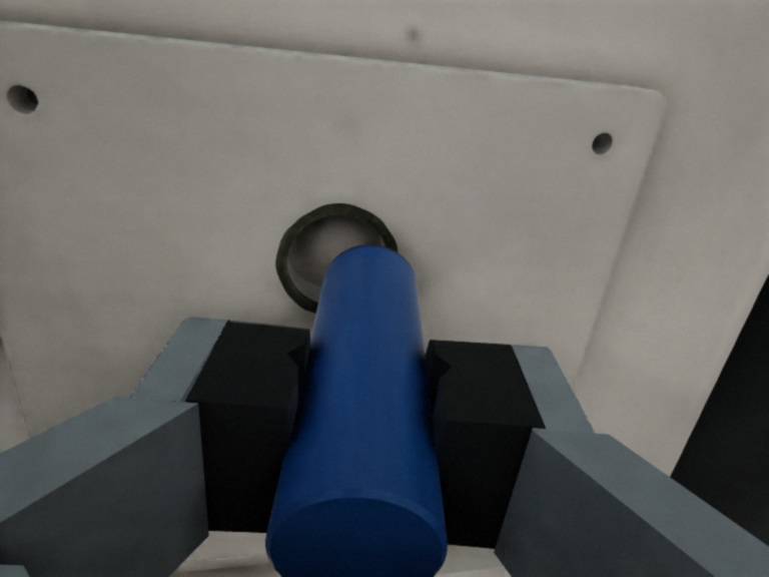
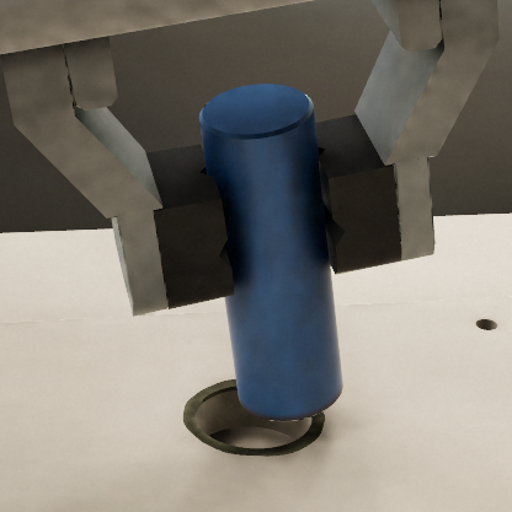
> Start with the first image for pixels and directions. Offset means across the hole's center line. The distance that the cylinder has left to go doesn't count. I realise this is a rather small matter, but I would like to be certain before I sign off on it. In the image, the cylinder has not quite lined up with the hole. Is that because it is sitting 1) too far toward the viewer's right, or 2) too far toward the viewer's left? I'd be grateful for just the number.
1
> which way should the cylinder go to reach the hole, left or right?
left
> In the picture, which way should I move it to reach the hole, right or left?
left
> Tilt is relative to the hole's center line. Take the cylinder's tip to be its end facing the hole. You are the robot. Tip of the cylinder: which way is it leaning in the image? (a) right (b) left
a
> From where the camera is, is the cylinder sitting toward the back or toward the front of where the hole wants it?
back
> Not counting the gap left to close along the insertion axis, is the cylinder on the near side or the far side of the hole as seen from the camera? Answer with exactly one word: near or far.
far
